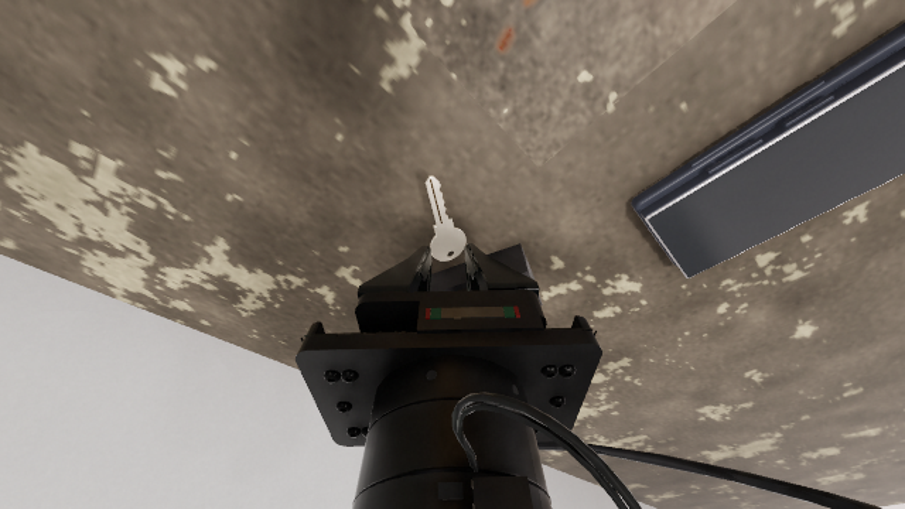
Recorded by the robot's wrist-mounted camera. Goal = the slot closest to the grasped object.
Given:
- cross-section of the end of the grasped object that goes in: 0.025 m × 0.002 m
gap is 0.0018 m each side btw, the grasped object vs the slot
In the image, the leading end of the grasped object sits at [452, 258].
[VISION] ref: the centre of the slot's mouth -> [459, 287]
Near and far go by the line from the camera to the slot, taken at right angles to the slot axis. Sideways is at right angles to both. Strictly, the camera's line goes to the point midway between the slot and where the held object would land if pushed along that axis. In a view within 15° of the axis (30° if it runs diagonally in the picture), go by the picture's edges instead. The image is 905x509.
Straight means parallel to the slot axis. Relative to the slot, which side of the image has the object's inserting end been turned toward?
Left

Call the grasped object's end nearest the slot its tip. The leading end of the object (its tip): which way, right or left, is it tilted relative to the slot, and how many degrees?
Left, 12°

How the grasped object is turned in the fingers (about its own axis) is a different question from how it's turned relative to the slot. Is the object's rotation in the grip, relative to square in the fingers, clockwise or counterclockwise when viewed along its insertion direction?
Counterclockwise

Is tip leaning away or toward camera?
away

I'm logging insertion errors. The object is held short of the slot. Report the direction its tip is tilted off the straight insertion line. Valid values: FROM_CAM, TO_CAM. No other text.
FROM_CAM

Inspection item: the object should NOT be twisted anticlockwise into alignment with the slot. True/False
True
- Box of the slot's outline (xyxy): [441, 278, 478, 295]
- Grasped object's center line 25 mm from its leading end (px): [444, 229]
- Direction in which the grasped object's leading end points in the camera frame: [0.19, 0.73, 0.66]
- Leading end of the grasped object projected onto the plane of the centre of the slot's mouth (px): [467, 283]
